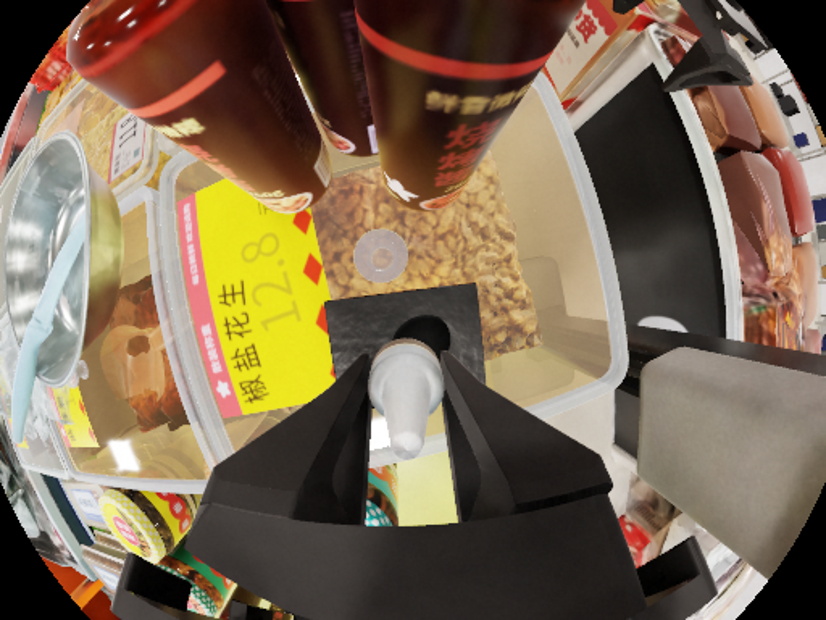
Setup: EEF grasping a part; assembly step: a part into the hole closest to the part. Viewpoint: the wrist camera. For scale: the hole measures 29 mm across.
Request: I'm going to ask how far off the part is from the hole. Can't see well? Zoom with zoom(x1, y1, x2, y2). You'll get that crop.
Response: zoom(320, 220, 540, 440)
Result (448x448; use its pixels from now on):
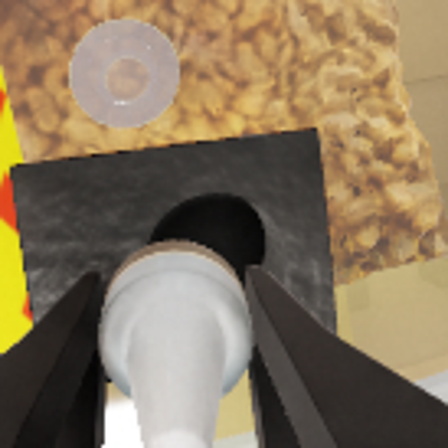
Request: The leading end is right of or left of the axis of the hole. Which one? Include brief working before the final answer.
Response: Leading end at [175, 307], hole at [216, 264]
Gap along the axis ≈ 3.2 mm
Pushed straight in, it lands at [174, 303]
Its miss has a component of 41.3 px left
Scale that way ≈ 4.88 px/mm
Offset = 41.3 / 4.88 = 8.5 mm
Final answer: left
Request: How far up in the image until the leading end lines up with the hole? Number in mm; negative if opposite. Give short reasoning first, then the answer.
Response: Leading end at [175, 307], hole at [216, 264]
Gap along the axis ≈ 3.2 mm
Pushed straight in, it lands at [174, 303]
Its miss has a component of 38.8 px down in the image
Scale that way ≈ 4.76 px/mm
Offset = 38.8 / 4.76 = 8.2 mm
Final answer: 8.2
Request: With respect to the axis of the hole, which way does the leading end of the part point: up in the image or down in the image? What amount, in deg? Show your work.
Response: Leading end at [175, 307]
50 mm back along its center line: [179, 431]
If it were straight, that would be at [180, 405]
The difference has a component of 25.9 px down in the image
At about 7.16 px/mm, that's 25.9 / 7.16 = 3.6 mm
Its rear end leans asin(3.6 / 50) = 4° that way, so its leading end points up in the image
Final answer: 4° up
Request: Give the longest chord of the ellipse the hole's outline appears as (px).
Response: 142
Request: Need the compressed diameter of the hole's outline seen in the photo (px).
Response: 138
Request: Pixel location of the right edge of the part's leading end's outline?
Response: [244, 306]
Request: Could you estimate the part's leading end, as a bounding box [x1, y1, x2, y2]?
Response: [105, 239, 244, 370]
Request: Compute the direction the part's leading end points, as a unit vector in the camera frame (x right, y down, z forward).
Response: [-0.03, -0.12, 0.99]
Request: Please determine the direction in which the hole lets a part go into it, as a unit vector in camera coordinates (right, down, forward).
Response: [-0.04, -0.05, 1.00]
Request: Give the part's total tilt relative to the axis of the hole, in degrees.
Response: 4
